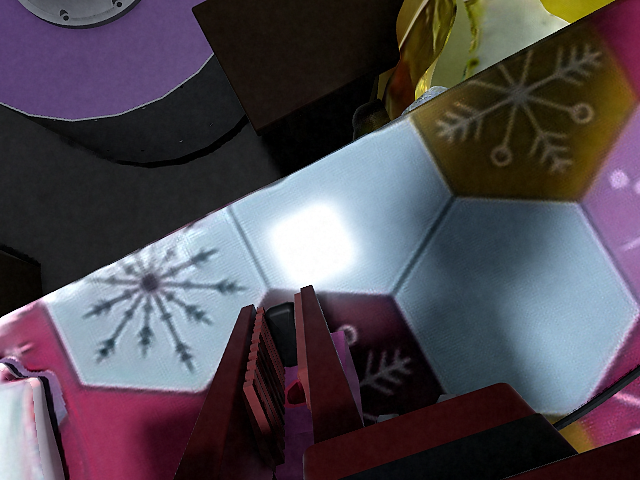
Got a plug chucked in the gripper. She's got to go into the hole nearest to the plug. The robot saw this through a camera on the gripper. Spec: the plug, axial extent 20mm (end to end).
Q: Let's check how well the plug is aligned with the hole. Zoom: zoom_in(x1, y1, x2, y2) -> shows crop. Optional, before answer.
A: zoom_in(220, 240, 420, 440)
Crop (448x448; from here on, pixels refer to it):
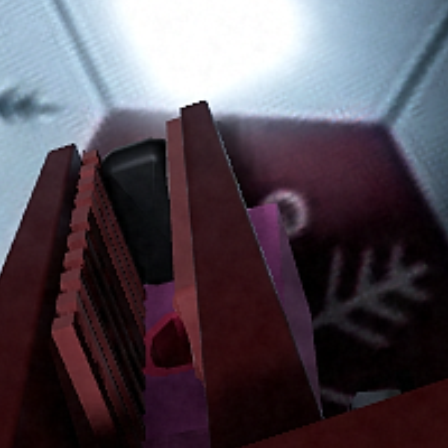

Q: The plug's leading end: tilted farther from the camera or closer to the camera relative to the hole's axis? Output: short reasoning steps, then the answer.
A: Leading end at [178, 275]
10 mm back along its center line: [154, 211]
If it were straight, that would be at [156, 215]
The difference has a component of 5.9 px farther from the camera
At about 3.93 px/mm, that's 5.9 / 3.93 = 1.5 mm
Its rear end leans asin(1.5 / 10) = 9° that way, so its leading end points closer to the camera
=> Closer

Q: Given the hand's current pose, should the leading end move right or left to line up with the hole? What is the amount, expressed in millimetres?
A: 0.2 mm left

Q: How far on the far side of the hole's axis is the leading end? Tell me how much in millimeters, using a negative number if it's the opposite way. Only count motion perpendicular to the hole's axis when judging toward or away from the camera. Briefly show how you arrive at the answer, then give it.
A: Leading end at [178, 275], hole at [198, 336]
Gap along the axis ≈ 13.9 mm
Pushed straight in, it lands at [206, 354]
Its miss has a component of 19.7 px closer to the camera
Scale that way ≈ 4.65 px/mm
Offset = 19.7 / 4.65 = 4.2 mm
=> -4.2

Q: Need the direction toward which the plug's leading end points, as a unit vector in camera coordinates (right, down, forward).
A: [0.31, 0.93, 0.20]

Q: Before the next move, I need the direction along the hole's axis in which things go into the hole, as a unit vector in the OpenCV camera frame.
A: [0.27, 0.90, 0.34]

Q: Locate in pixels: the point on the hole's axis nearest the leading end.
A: [171, 259]
